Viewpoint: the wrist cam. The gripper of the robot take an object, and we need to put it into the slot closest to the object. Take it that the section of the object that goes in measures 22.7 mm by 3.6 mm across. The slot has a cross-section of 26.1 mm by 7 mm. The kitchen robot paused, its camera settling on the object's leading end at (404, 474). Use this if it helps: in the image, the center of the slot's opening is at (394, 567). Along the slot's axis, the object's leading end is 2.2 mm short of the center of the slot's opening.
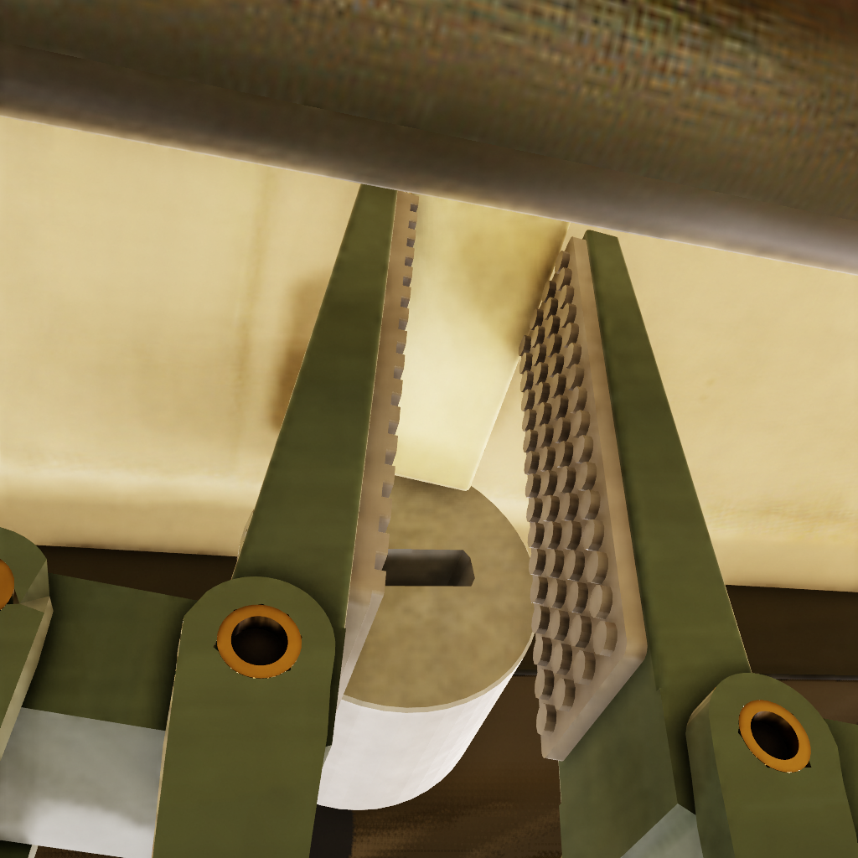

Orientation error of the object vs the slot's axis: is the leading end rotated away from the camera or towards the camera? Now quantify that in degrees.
Towards, 10°
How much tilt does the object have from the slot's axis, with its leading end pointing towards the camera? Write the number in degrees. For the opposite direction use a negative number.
10
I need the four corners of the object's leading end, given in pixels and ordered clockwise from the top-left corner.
(340, 453), (468, 481), (468, 494), (338, 466)
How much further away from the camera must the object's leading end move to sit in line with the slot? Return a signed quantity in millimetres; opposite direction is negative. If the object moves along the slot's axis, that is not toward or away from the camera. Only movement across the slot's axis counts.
-17.4
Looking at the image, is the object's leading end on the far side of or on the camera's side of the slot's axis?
Far side
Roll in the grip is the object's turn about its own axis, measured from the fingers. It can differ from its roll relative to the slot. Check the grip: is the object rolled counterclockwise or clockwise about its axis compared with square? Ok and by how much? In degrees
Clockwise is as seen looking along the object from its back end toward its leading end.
Clockwise, 1°
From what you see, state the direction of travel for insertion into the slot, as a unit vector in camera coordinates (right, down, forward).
[-0.25, 0.68, 0.70]
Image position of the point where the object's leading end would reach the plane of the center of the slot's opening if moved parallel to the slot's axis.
(401, 482)
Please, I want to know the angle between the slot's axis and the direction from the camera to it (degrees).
37°
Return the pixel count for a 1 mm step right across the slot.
6.4
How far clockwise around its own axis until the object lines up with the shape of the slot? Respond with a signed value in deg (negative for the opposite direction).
-13
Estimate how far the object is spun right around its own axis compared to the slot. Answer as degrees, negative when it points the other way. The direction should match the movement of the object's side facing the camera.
-13
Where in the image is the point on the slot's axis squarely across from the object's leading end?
(397, 559)
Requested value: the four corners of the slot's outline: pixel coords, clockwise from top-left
(310, 547), (468, 550), (476, 586), (313, 585)
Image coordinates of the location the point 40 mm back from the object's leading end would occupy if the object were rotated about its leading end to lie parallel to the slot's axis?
(469, 289)
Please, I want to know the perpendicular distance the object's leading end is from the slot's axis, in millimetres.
17.8 mm
